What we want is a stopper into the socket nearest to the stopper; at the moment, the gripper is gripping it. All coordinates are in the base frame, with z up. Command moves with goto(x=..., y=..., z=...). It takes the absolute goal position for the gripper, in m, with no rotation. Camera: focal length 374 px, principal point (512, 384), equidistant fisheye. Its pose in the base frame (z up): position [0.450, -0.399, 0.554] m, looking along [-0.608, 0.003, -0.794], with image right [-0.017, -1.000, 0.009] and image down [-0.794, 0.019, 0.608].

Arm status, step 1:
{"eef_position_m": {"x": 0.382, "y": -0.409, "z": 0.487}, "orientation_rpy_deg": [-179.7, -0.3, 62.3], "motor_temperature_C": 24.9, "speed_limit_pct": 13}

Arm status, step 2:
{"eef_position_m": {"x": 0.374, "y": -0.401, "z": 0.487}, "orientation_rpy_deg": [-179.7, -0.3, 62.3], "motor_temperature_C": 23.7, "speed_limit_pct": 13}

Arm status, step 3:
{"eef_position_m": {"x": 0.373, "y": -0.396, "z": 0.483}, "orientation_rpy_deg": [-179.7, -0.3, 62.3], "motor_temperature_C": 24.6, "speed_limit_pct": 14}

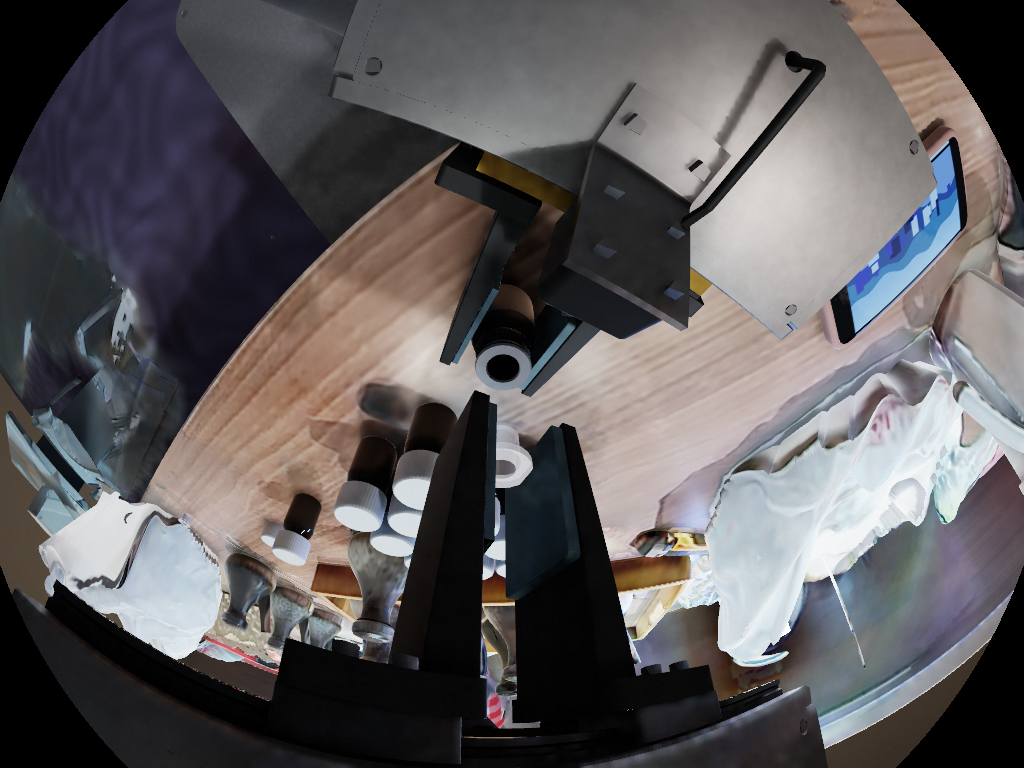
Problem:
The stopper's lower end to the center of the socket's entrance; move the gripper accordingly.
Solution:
goto(x=0.379, y=-0.396, z=0.457)
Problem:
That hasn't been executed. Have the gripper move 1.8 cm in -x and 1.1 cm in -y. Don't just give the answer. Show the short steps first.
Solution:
Now at {"x": 0.373, "y": -0.396, "z": 0.483}
Move by {"x": -0.018, "y": -0.011, "z": 0.000}
x: 0.373 - 0.018 = 0.355
y: -0.396 - 0.011 = -0.407
z: 0.483 + 0.000 = 0.483
So: goto(x=0.355, y=-0.407, z=0.483)
